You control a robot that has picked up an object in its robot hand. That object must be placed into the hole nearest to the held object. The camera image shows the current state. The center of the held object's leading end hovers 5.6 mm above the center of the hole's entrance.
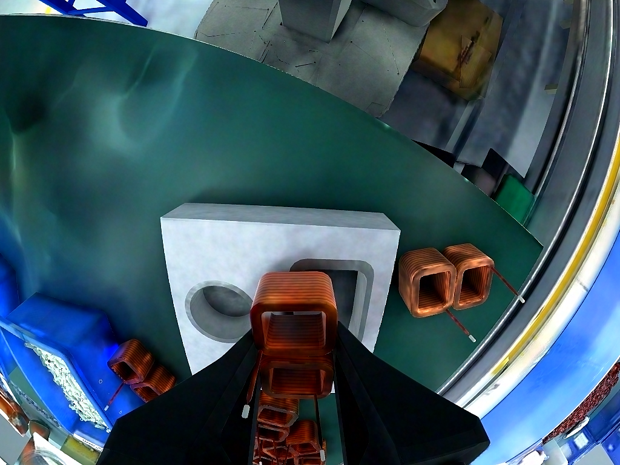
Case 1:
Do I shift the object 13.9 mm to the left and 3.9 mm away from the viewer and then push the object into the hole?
Not yet. That move goes the wrong way. Roll the object 3 degrees clockwise, as seen from its tail end. Move the object 13.9 mm to the right and 3.9 mm away from the viewer. Then push it straight in.
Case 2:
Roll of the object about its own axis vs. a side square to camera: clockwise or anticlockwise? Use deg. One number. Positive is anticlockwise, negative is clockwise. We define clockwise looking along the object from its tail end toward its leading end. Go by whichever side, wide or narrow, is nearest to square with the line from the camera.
3
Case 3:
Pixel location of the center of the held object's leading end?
[297, 323]
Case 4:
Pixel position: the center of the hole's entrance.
[327, 321]
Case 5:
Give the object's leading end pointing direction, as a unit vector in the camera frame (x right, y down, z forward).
[-0.02, -0.33, 0.94]
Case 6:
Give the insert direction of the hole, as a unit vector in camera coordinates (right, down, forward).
[-0.02, -0.33, 0.94]
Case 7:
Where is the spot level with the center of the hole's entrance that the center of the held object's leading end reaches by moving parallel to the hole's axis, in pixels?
[297, 316]
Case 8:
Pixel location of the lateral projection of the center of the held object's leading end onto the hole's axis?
[328, 329]
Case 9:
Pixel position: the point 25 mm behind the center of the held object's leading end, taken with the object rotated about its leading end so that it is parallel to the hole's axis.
[295, 364]
